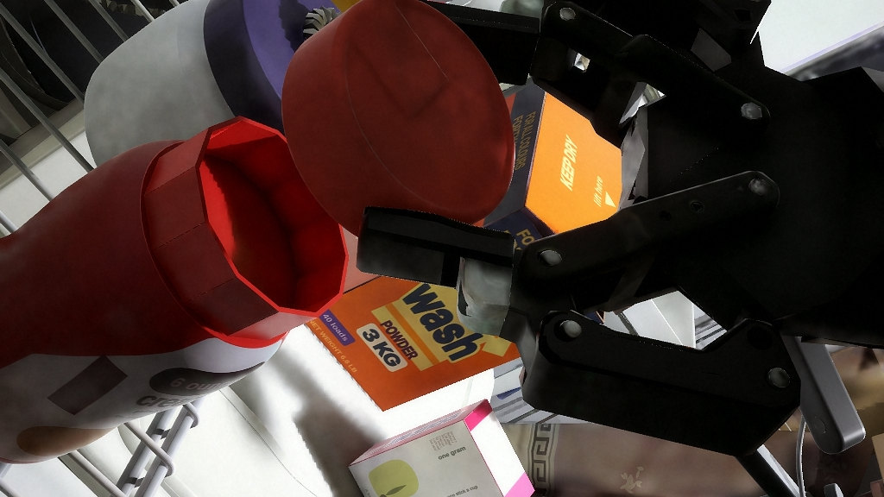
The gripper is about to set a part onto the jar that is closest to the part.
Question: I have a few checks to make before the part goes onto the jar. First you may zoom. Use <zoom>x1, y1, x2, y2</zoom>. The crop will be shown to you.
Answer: <zoom>120, 0, 590, 470</zoom>
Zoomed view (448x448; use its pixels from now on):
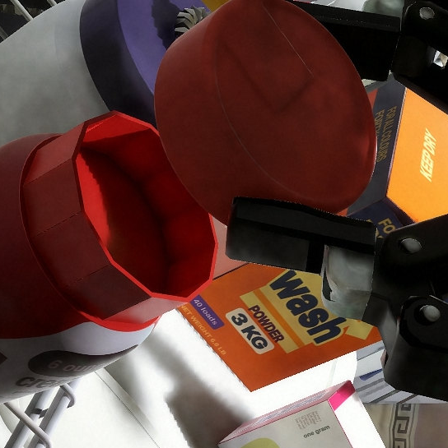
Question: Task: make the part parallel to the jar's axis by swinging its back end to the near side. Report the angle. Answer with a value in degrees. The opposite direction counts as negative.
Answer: -16
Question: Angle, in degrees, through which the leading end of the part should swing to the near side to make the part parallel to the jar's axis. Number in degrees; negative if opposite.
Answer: 16
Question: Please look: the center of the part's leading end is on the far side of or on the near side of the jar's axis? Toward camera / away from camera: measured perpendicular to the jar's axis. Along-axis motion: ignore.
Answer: far side
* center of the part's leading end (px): (246, 132)
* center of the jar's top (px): (152, 204)
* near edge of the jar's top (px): (96, 235)
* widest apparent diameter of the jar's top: 207 px
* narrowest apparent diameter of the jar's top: 114 px
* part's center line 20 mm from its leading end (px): (293, 103)
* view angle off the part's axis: 48°
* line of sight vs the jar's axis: 57°
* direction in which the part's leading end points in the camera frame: [-0.68, 0.31, 0.67]
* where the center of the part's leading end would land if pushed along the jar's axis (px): (173, 172)
